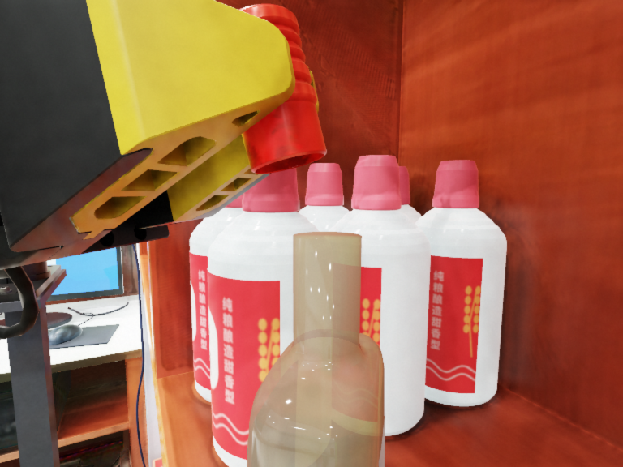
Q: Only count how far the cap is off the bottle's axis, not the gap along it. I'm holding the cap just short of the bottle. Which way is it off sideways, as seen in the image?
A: Left.

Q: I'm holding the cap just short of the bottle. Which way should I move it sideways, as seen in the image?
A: Right.

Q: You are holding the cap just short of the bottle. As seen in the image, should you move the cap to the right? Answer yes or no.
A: Yes

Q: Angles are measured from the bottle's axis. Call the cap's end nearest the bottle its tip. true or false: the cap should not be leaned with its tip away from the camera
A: false

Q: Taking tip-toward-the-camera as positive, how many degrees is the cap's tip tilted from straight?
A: 4.1 degrees

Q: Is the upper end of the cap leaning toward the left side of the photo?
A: Yes

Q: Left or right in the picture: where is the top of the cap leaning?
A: Left

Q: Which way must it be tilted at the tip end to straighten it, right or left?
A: left
